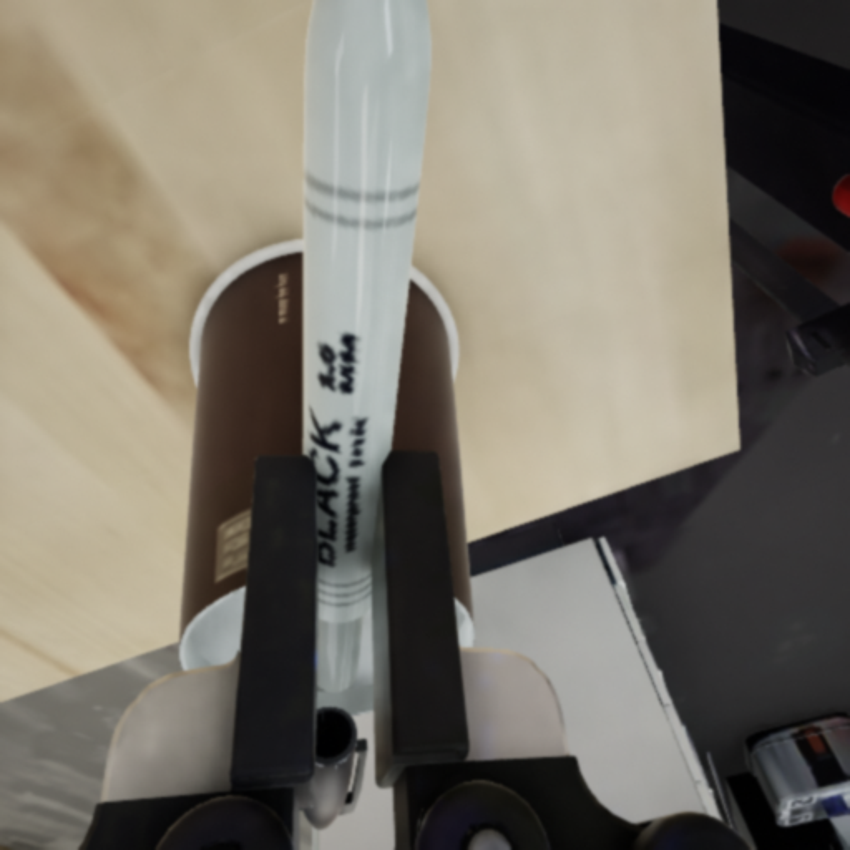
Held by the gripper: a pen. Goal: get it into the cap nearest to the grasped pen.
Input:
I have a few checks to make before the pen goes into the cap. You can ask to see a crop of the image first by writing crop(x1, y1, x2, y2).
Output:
crop(250, 550, 480, 780)
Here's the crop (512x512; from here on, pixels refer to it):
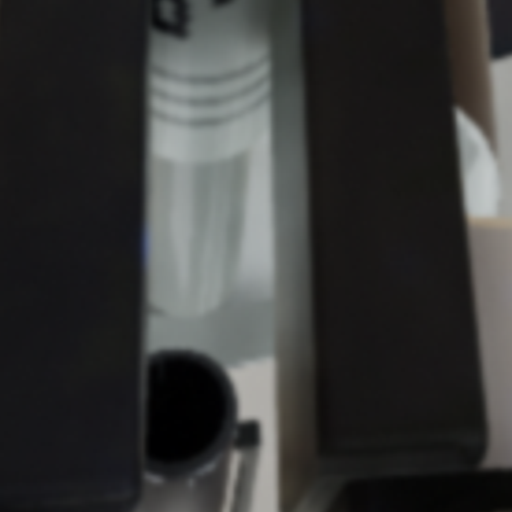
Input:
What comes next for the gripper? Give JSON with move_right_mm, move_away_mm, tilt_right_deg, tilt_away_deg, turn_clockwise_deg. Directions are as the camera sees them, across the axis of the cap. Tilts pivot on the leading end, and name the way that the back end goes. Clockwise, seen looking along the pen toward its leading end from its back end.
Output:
{"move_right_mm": -0.1, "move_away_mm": -0.1, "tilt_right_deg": 1, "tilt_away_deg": 1, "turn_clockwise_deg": 0}
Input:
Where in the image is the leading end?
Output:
(188, 266)
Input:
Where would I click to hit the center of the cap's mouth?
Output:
(174, 408)
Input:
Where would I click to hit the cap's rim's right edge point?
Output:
(226, 410)
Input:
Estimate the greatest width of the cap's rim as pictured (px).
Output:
108 px
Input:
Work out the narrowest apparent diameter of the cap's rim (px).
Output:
101 px
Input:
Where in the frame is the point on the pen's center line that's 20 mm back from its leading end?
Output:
(195, 140)
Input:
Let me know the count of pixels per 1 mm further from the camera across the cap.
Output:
10.2
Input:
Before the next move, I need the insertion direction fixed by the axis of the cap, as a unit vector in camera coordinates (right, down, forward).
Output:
[-0.14, 0.77, 0.63]
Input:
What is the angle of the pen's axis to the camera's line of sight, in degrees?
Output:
27°
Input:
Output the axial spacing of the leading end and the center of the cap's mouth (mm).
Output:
27.5 mm
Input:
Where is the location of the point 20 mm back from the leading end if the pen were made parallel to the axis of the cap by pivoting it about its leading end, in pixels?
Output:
(200, 135)
